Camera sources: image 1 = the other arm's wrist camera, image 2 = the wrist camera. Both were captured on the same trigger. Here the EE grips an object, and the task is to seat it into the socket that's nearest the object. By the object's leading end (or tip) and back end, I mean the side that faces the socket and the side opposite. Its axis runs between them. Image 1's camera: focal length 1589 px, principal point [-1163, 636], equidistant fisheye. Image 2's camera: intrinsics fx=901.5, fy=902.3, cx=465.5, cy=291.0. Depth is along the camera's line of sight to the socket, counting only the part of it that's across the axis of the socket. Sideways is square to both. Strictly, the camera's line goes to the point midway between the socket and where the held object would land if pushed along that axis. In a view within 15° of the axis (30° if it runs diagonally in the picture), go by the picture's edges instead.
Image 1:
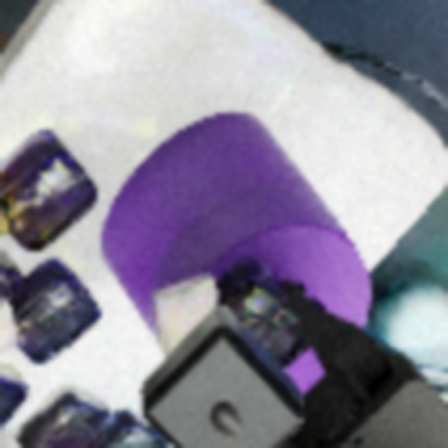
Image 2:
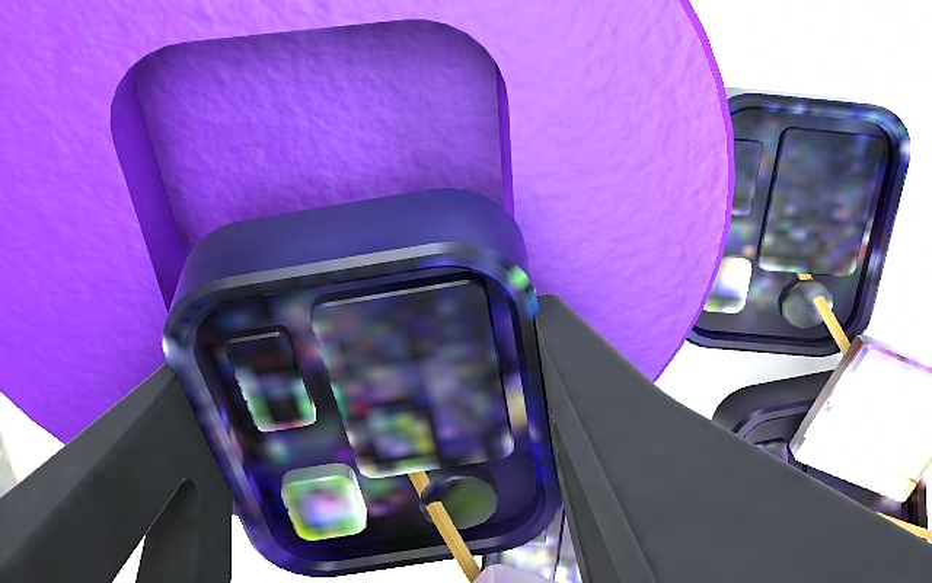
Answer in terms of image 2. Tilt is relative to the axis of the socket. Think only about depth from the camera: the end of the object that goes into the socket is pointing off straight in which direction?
Toward the camera
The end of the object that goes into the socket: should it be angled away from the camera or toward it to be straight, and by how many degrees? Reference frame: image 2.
Away from the camera, 2°
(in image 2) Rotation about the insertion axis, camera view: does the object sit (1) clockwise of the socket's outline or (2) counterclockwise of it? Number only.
2
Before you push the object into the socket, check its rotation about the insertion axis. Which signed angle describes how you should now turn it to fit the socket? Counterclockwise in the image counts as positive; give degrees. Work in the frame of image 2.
-4°
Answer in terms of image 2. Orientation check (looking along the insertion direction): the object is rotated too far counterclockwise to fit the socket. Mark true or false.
True
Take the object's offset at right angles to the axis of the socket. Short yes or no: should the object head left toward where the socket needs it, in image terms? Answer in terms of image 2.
Yes
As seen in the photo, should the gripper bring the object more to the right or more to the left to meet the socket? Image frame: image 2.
It should bring it more to the left.
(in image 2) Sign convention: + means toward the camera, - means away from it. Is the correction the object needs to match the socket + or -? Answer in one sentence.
The correction is +.
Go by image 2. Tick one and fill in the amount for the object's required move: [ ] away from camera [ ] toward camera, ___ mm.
Toward camera, 15.9 mm
